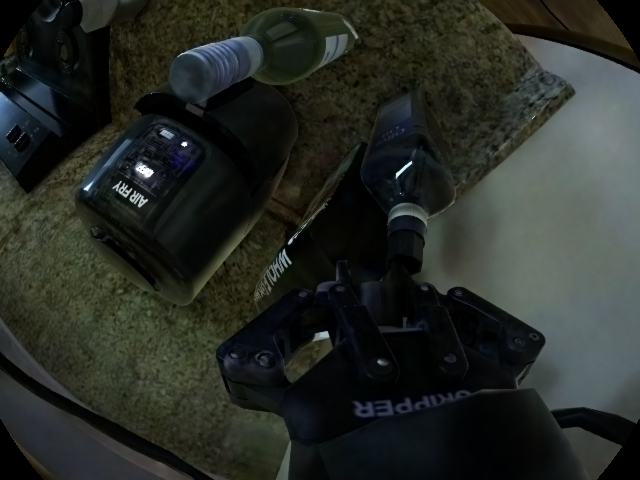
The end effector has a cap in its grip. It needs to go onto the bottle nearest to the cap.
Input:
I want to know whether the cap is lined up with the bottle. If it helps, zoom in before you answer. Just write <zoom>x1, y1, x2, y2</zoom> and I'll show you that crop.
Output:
<zoom>300, 190, 440, 330</zoom>
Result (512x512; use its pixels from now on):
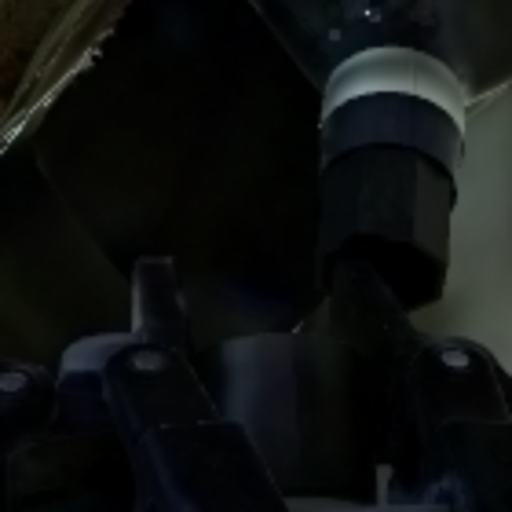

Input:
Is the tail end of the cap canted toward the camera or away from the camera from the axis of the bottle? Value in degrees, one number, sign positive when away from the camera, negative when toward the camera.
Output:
7

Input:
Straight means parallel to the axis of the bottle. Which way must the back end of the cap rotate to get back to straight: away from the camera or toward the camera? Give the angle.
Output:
Toward the camera, 7°

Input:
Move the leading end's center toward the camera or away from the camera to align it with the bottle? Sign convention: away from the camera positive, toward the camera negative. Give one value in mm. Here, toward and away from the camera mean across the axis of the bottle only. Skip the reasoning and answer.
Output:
5.2

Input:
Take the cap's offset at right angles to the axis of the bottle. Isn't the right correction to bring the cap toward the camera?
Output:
No

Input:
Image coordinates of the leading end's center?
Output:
[270, 374]

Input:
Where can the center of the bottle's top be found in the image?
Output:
[380, 276]

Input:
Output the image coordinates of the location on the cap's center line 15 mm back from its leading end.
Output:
[275, 458]

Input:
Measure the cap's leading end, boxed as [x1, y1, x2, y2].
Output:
[174, 331, 365, 410]

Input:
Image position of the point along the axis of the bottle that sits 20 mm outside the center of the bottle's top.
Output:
[370, 367]

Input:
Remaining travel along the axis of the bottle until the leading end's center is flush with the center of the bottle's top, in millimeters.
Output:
27.2 mm

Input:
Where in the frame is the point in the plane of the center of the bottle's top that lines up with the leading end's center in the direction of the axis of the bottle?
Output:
[293, 248]

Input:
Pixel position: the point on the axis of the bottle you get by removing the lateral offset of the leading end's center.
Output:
[366, 403]
